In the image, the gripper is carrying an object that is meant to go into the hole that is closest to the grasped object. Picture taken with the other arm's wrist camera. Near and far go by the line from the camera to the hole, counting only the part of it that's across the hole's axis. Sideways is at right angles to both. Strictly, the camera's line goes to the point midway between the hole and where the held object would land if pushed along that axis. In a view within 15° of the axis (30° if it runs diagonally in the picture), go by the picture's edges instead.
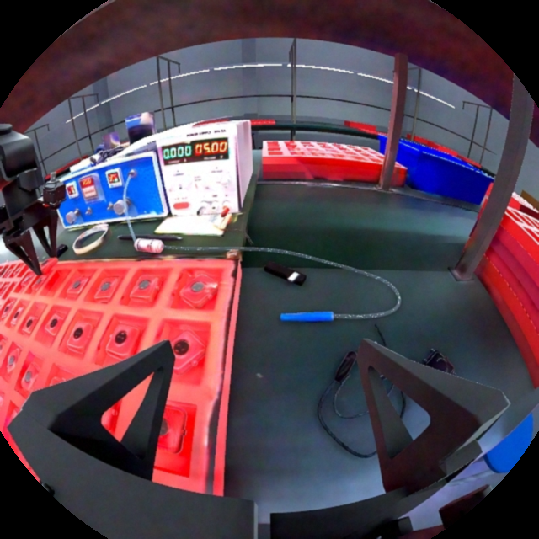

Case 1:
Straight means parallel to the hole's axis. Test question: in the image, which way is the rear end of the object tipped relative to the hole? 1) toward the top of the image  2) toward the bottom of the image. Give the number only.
1
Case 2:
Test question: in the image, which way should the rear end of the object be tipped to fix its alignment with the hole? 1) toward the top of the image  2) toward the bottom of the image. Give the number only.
2
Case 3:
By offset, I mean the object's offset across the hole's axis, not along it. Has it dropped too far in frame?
No
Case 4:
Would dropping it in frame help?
Yes
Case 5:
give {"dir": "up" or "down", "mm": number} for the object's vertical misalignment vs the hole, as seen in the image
{"dir": "up", "mm": 4}
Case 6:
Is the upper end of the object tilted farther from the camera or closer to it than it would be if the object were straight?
farther
